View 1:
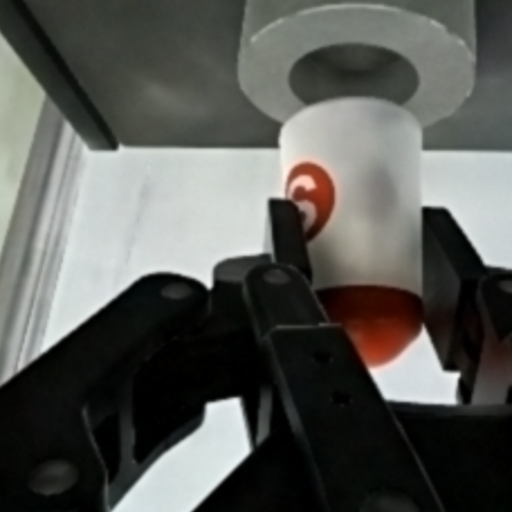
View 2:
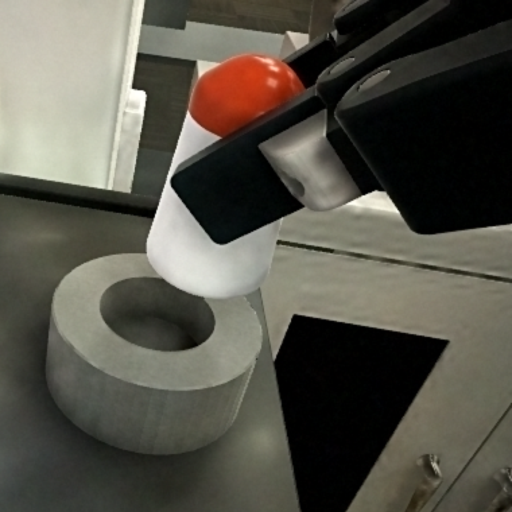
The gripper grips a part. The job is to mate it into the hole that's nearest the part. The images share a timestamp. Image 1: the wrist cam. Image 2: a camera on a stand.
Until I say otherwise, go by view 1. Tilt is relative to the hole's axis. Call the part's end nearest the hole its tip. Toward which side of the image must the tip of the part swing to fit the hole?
Right

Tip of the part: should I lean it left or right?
Right.

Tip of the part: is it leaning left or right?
Left.

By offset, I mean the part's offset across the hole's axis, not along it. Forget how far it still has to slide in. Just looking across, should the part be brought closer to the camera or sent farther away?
farther away
